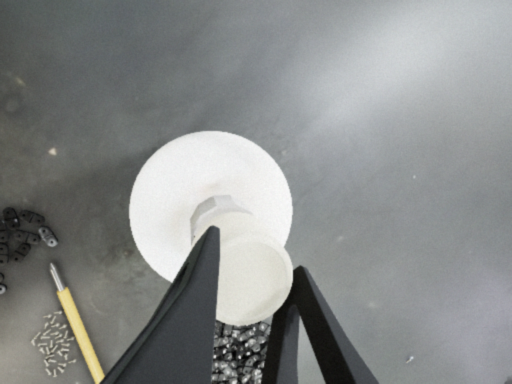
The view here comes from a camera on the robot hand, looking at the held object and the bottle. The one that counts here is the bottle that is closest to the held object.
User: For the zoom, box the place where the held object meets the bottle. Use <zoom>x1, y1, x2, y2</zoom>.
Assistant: <zoom>150, 160, 330, 340</zoom>
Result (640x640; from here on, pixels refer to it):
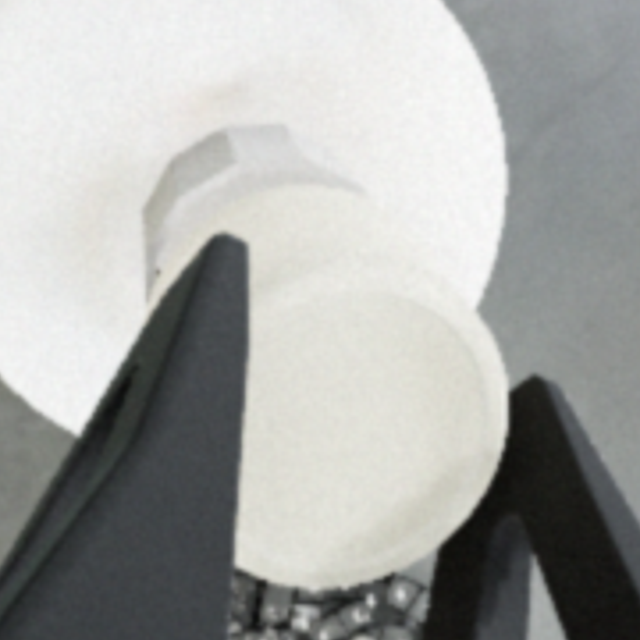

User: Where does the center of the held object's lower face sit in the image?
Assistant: (301, 338)

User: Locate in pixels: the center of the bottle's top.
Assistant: (273, 281)

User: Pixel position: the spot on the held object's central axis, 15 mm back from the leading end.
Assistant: (325, 390)

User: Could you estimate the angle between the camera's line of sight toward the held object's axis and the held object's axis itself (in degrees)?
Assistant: 25.3

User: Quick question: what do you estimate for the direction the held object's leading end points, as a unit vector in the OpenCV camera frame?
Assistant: [-0.25, -0.18, 0.95]

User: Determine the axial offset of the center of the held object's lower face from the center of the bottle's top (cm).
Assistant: 0.22

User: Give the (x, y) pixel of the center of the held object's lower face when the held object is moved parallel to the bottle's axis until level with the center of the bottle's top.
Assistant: (298, 331)

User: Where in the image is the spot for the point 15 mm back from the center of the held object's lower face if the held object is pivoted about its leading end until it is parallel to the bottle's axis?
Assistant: (323, 392)

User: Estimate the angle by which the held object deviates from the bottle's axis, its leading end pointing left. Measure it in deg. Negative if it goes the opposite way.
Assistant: +1.3

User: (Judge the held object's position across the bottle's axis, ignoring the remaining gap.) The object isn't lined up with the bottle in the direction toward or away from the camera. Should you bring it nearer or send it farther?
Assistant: Nearer

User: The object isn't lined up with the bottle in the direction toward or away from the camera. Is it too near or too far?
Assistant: Too far
